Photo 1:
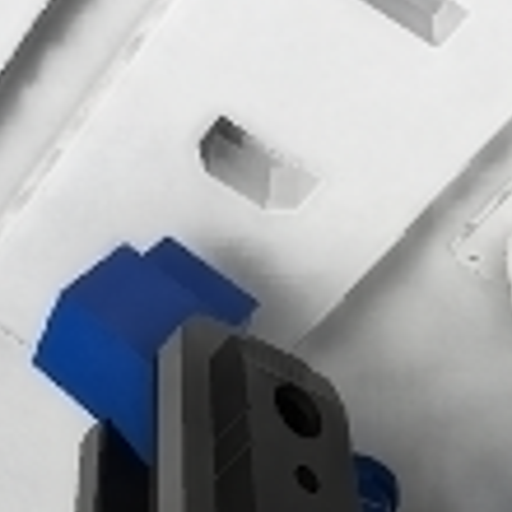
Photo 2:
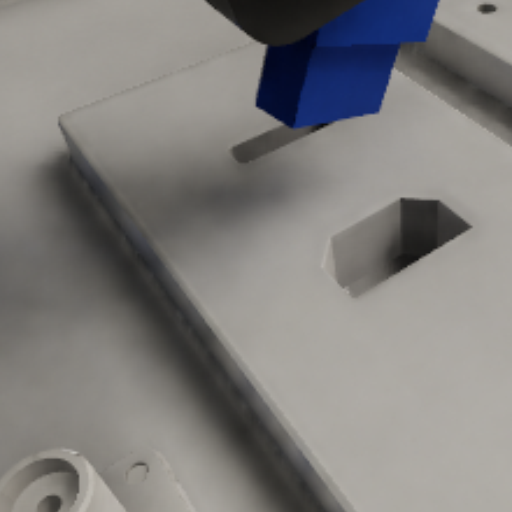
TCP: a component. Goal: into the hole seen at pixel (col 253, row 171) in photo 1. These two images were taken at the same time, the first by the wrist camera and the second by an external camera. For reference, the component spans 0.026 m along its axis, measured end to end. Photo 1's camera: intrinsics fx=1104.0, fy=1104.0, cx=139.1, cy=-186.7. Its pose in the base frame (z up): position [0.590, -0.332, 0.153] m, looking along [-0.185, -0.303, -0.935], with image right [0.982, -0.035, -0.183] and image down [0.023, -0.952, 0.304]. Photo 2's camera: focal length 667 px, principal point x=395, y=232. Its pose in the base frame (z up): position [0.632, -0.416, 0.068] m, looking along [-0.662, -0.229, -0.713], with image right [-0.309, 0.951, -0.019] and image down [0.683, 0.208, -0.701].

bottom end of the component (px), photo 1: x=203, y=289
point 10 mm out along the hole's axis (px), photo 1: x=247, y=212
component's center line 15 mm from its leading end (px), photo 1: x=151, y=337
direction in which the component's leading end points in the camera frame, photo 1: [0.51, -0.06, 0.86]
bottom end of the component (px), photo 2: x=315, y=105
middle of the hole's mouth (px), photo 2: x=390, y=237
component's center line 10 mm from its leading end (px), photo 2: x=336, y=25
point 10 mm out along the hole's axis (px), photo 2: x=388, y=177
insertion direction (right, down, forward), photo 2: [0.02, 0.70, 0.71]
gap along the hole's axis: 13.5 mm
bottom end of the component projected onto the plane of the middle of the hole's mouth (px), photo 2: x=325, y=188
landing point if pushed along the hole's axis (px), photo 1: x=214, y=229

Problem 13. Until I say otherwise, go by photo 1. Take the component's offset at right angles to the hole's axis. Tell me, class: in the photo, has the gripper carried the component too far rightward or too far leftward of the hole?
It has carried it too far leftward.

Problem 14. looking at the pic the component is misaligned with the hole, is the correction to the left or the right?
to the right

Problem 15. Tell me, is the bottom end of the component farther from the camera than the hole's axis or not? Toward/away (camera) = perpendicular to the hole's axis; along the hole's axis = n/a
yes

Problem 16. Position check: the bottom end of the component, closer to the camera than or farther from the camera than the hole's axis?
farther

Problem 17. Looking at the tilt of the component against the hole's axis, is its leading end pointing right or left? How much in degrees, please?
22 degrees right

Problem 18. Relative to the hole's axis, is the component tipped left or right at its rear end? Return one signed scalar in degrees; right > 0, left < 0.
-22

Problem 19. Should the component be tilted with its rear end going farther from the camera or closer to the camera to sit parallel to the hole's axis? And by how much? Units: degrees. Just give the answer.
10 degrees farther

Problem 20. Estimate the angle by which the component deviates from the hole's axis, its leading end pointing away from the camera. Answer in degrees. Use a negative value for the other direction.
10

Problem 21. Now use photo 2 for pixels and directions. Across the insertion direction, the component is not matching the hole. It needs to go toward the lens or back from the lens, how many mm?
Toward the lens, 10.3 mm.

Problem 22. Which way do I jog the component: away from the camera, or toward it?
toward
